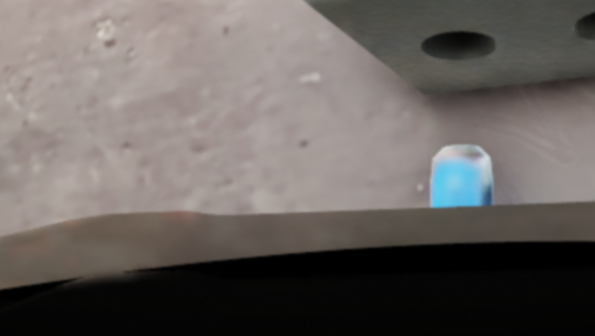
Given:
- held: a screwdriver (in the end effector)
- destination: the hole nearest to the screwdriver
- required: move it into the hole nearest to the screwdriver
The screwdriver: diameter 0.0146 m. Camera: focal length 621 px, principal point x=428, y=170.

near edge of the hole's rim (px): x=458, y=31
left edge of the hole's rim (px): x=420, y=47
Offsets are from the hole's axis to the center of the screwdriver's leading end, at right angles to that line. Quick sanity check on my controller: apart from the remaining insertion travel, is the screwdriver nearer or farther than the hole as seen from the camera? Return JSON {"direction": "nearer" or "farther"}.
{"direction": "farther"}
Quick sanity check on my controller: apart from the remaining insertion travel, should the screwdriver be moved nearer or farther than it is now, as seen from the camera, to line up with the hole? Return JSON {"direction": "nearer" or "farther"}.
{"direction": "nearer"}
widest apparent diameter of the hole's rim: 77 px
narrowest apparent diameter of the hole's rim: 29 px
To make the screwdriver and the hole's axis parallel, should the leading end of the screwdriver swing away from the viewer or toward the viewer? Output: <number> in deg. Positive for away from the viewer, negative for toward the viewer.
1
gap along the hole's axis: 23.9 mm
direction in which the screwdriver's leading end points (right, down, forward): [0.00, -0.99, 0.16]
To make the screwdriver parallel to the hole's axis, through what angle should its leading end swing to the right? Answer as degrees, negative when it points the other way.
0
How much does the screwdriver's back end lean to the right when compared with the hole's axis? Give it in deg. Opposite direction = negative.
0
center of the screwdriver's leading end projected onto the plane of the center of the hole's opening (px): x=460, y=49
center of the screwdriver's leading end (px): x=461, y=146
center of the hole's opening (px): x=459, y=46
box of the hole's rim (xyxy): [420, 31, 497, 60]
